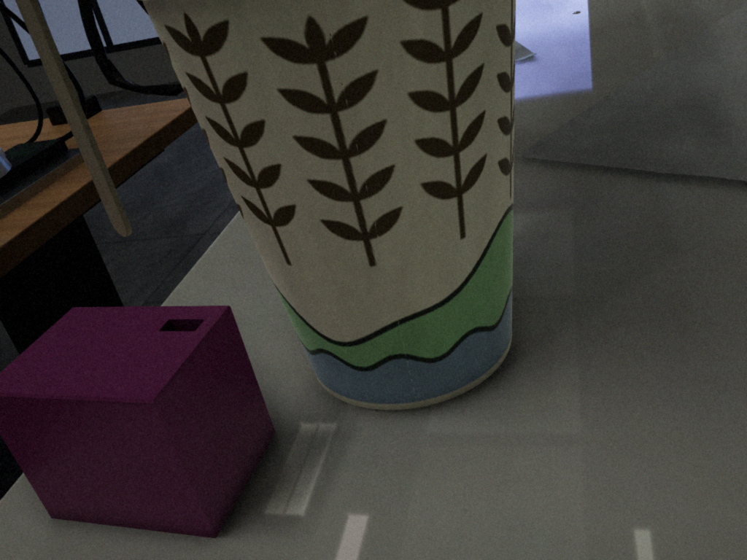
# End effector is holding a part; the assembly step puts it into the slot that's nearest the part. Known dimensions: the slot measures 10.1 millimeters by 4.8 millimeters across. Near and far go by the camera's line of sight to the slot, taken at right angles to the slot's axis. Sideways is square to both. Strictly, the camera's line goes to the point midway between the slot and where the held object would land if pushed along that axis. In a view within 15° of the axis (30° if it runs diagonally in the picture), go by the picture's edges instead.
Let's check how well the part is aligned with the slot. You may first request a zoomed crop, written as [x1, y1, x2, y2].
[0, 40, 370, 410]
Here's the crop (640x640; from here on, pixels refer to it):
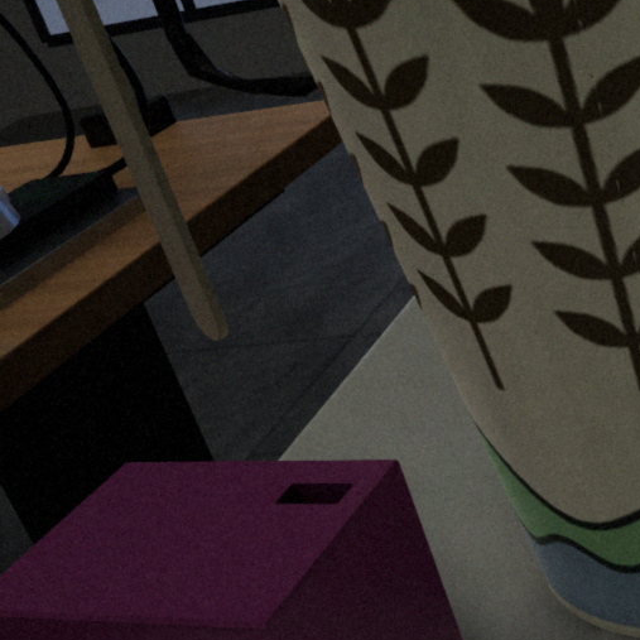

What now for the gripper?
Roll the part 26 degrees counterclockwise, as seen from its top. Move the part 0.0037 m right. Then push it straight in.

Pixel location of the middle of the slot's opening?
(314, 493)

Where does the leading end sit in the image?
(217, 338)

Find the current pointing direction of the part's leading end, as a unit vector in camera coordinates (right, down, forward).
[0.20, 0.85, 0.49]

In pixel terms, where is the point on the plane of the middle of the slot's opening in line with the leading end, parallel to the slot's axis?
(287, 504)

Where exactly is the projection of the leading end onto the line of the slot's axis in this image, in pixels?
(246, 327)
